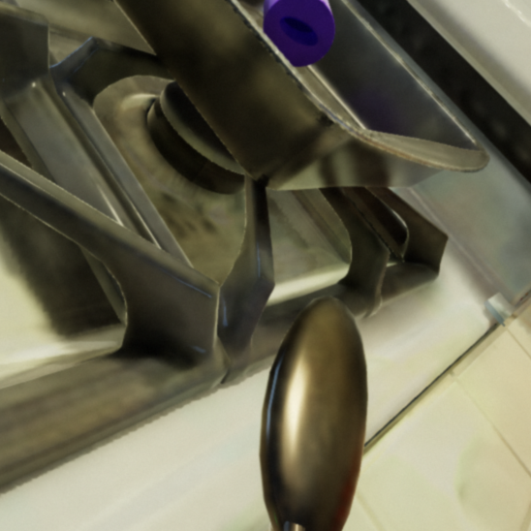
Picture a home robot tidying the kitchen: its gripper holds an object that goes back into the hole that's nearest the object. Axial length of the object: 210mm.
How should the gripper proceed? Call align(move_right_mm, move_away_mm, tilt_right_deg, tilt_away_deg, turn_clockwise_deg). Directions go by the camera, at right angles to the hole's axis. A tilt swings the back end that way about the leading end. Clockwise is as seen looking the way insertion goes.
align(0.3, 0.3, 13, 2, 0)

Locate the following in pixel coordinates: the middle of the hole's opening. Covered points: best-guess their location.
[299, 31]

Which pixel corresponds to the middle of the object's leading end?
[336, 299]

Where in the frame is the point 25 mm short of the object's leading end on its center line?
[320, 384]

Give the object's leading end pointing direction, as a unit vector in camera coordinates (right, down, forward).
[0.19, -0.63, 0.76]

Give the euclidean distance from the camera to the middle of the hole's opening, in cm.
30.4 cm

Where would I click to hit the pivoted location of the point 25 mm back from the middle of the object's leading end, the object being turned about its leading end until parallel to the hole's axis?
[349, 386]
